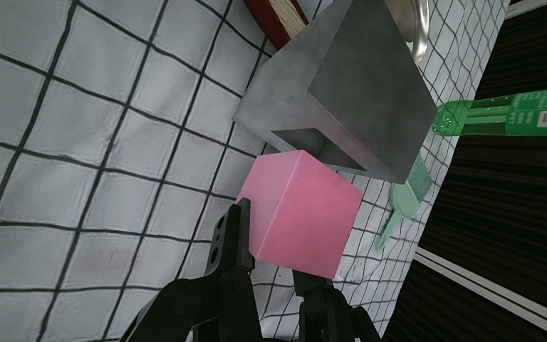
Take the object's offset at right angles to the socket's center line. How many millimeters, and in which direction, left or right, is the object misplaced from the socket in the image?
1.2 mm, right

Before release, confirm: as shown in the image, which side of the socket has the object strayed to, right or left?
Right

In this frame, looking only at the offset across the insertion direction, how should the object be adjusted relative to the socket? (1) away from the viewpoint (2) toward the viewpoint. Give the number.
1

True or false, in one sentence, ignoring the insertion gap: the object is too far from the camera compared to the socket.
False, it is not too far from the camera.

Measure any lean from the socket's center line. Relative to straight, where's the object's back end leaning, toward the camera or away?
It's leaning toward the camera.

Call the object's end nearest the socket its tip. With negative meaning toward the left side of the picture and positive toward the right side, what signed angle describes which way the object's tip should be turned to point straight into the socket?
+4°
